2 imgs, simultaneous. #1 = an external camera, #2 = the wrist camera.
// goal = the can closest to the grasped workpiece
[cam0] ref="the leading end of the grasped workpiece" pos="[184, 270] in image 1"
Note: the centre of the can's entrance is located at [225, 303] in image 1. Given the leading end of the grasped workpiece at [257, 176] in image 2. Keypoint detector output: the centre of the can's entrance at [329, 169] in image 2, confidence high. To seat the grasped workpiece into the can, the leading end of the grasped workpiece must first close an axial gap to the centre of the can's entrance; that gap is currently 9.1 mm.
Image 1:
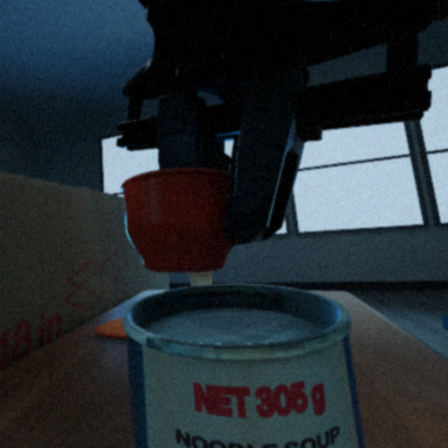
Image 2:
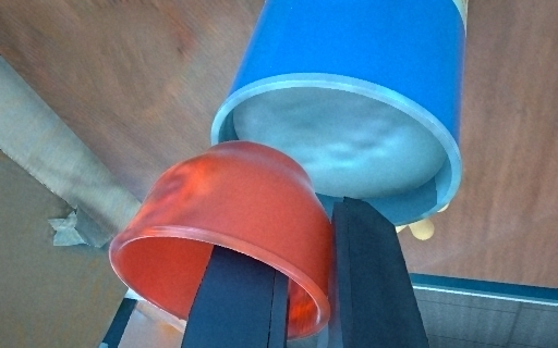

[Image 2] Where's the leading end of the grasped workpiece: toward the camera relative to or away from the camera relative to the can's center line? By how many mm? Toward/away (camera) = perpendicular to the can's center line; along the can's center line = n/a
toward, 2 mm

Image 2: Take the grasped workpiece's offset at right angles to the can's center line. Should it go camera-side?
No.

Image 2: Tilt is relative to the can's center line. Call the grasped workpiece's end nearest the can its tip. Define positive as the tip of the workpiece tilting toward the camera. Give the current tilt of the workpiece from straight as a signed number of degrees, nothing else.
-6

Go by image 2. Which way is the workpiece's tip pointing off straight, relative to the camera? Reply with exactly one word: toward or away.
away
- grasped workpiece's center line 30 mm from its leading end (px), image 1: [181, 191]
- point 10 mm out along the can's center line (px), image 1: [222, 270]
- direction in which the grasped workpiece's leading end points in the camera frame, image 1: [0.01, 0.98, -0.20]
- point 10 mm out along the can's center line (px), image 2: [321, 202]
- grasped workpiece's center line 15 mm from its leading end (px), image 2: [239, 227]
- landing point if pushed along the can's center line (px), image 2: [266, 147]
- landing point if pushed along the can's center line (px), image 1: [186, 296]
